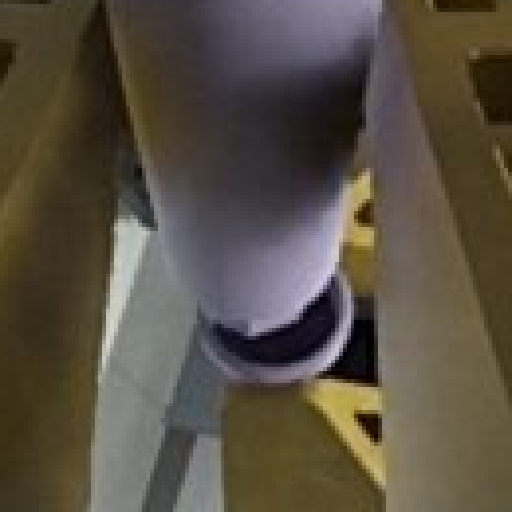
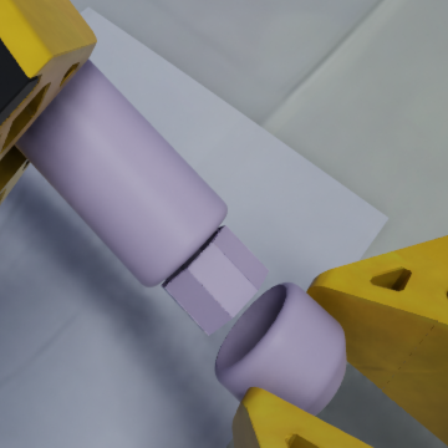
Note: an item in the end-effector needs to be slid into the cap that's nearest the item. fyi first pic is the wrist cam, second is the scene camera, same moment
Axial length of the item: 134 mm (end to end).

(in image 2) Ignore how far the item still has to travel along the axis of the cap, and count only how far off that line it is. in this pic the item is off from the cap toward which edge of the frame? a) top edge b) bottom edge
a

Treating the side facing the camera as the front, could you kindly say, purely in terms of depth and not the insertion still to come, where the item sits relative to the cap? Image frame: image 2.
Behind it

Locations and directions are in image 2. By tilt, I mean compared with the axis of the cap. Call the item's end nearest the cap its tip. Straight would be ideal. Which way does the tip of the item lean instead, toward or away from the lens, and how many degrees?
Toward the lens, 2°

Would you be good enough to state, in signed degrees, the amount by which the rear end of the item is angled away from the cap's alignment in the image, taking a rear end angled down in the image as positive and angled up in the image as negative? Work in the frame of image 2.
-4°

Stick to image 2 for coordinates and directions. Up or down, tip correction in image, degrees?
Up 4°

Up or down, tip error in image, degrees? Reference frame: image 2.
Down 4°
